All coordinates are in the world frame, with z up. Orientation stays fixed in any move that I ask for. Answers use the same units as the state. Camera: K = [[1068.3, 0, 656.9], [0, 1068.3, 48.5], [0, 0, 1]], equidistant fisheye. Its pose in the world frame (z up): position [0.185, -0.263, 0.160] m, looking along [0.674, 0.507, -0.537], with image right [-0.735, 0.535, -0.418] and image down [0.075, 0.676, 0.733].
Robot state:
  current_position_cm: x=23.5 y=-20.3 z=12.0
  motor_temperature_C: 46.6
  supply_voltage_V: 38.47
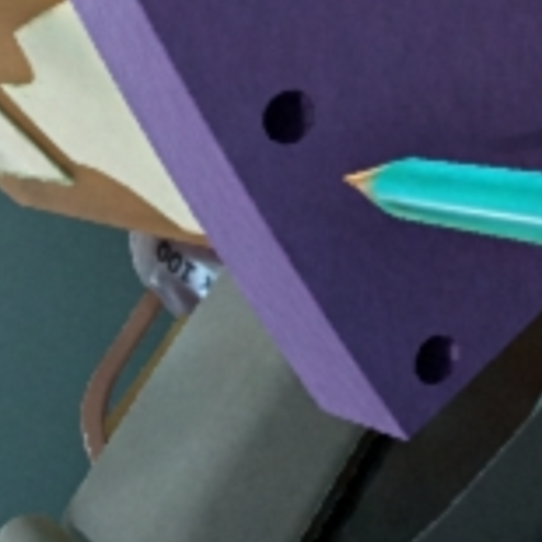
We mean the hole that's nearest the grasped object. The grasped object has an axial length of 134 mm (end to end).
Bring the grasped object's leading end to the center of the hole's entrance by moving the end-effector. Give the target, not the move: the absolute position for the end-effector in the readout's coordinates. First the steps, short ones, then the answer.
Now at x=23.5 y=-20.3 z=12.0
Move by x=0.9 y=-0.8 z=-0.4
x: 23.5 + 0.9 = 24.4
y: -20.3 - 0.8 = -21.1
z: 12.0 - 0.4 = 11.6
Answer: x=24.4 y=-21.1 z=11.6
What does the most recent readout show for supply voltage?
38.47 V
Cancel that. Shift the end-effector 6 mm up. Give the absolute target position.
x=23.5 y=-20.3 z=12.6
